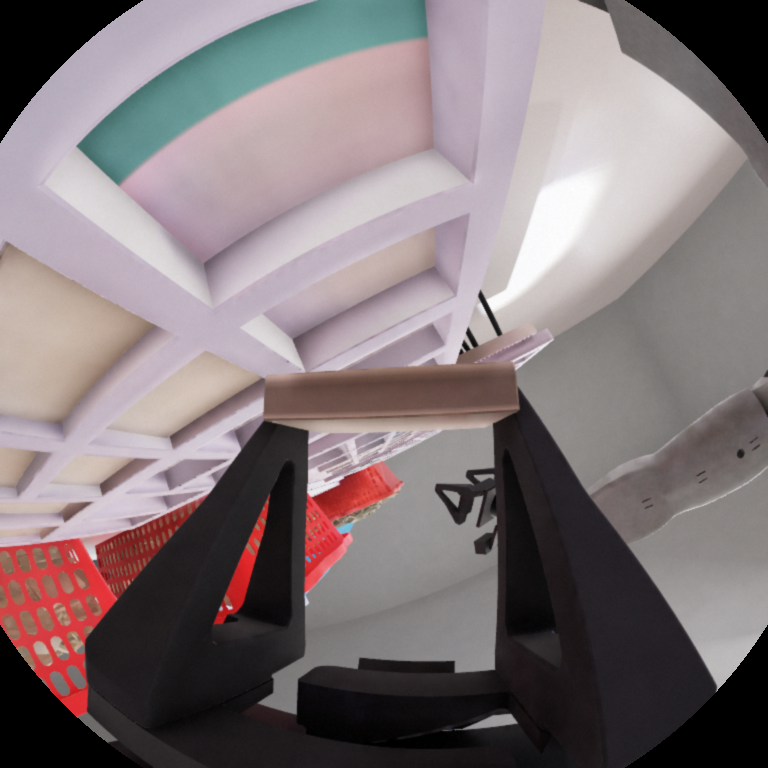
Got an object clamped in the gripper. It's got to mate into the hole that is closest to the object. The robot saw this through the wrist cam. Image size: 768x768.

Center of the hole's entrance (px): [369, 305]
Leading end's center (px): [393, 387]
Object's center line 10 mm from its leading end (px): [394, 426]
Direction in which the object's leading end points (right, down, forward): [-0.02, -0.97, 0.22]
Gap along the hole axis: 21.8 mm
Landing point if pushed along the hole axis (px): [358, 318]
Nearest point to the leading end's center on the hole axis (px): [408, 375]
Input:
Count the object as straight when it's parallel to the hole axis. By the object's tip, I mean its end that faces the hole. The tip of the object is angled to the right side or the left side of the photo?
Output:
It is angled to the right side.
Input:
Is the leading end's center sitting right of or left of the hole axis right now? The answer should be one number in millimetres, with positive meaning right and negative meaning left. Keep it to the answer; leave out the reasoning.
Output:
-4.5
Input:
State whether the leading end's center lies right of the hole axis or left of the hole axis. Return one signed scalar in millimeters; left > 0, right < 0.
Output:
4.5
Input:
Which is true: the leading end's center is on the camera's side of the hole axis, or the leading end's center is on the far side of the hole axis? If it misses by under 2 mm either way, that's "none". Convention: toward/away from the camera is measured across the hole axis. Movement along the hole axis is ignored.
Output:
Far side
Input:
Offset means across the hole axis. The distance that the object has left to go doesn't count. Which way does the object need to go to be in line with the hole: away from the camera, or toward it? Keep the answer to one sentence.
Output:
It needs to go toward the camera.
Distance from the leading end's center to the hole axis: 5.7 mm
